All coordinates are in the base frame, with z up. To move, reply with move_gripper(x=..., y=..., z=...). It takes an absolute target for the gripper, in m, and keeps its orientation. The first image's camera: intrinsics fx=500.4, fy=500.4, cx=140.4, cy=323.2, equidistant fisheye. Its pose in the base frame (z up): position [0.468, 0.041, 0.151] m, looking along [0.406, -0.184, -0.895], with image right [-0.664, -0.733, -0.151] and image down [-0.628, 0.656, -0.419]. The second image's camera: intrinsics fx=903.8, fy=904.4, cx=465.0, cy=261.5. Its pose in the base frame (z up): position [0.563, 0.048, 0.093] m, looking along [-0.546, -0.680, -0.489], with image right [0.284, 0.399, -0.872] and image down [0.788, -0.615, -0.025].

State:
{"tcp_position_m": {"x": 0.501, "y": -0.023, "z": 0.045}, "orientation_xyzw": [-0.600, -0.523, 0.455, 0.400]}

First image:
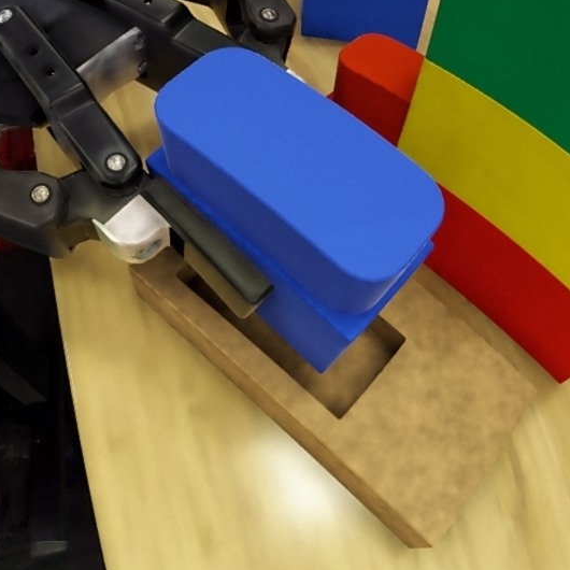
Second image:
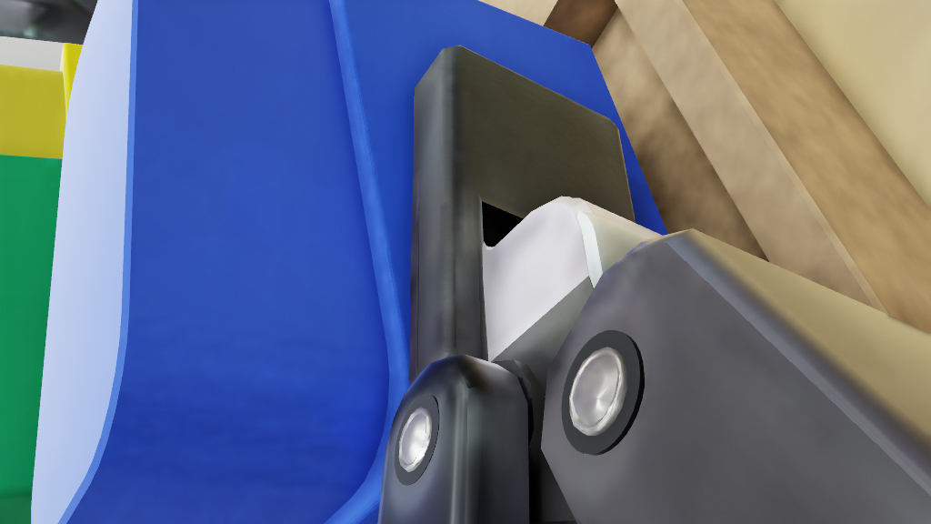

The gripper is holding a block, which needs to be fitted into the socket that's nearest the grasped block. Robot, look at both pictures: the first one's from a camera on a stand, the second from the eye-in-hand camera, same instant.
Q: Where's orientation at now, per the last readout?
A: [-0.600, -0.523, 0.455, 0.400]

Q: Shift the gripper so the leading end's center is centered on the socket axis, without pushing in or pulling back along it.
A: move_gripper(x=0.490, y=-0.018, z=0.045)
